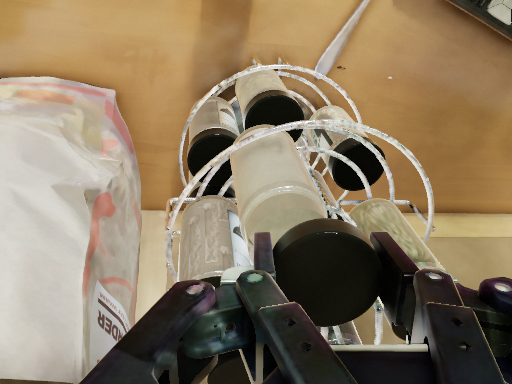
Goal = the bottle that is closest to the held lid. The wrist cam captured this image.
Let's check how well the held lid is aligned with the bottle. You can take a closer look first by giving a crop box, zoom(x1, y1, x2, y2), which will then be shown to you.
zoom(180, 110, 430, 360)
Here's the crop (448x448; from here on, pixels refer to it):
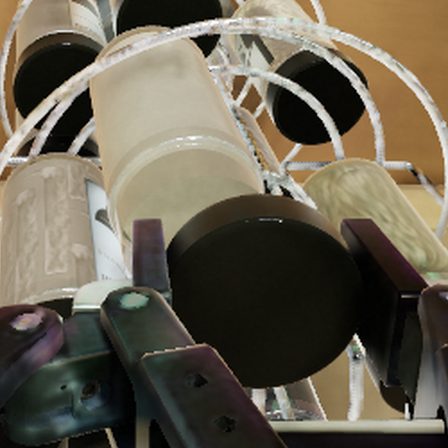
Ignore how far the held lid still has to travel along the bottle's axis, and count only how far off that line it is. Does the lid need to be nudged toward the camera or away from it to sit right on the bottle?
Toward it
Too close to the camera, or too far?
Too far.
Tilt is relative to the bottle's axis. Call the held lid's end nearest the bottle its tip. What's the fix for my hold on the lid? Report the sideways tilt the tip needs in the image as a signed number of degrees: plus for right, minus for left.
-4°
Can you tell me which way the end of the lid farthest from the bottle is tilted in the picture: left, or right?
Left
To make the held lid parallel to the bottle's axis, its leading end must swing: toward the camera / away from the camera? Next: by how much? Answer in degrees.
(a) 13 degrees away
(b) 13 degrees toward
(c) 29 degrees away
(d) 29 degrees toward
b
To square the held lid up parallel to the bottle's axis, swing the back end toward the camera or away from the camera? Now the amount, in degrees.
away, 13 degrees
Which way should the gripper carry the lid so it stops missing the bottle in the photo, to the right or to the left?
It should carry it to the left.
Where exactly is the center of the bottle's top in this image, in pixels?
(188, 206)
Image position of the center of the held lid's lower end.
(254, 279)
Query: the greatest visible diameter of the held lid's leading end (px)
192 px
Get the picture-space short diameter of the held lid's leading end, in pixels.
162 px
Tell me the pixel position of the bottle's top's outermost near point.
(165, 145)
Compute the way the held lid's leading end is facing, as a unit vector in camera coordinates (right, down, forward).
[0.01, -0.37, 0.93]
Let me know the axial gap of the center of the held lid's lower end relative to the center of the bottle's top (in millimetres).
28.1 mm
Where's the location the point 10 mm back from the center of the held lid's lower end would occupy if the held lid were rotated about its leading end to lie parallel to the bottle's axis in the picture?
(266, 309)
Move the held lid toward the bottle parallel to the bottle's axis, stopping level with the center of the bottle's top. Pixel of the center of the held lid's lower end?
(226, 207)
